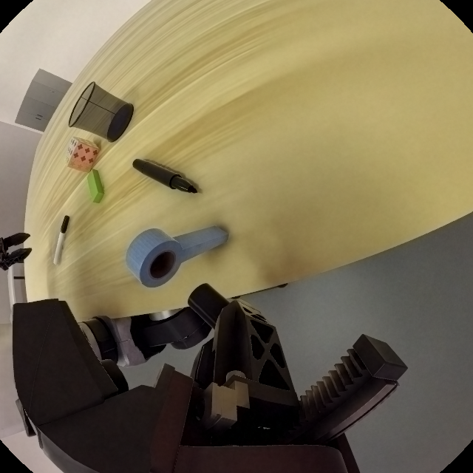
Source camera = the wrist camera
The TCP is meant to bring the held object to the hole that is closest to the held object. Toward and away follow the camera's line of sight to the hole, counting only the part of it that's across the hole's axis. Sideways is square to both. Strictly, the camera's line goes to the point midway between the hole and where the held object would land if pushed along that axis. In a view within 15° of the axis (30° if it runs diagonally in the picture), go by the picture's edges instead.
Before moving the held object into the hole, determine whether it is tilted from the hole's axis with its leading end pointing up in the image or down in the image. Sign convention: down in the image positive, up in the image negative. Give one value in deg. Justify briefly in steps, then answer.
Leading end at (198, 294)
10 mm back along its center line: (209, 304)
If it were straight, that would be at (210, 303)
The difference has a component of 1.1 px down in the image
At about 1.66 px/mm, that's 1.1 / 1.66 = 0.7 mm
Its rear end leans asin(0.7 / 10) = 4° that way, so its leading end points up in the image
=> -4
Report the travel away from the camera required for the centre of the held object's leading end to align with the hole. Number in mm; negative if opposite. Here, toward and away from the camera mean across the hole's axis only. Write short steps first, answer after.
Leading end at (198, 294), hole at (162, 265)
Gap along the axis ≈ 33.8 mm
Pushed straight in, it lands at (164, 265)
Its miss has a component of 1.5 px away from the camera
Scale that way ≈ 0.88 px/mm
Offset = 1.5 / 0.88 = 1.7 mm
=> -1.7
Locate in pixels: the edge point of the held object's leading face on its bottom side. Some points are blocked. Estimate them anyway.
(188, 305)
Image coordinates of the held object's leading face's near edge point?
(193, 290)
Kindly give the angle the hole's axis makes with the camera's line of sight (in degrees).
53°
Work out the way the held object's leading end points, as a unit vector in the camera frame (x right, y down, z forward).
[-0.74, -0.50, 0.45]
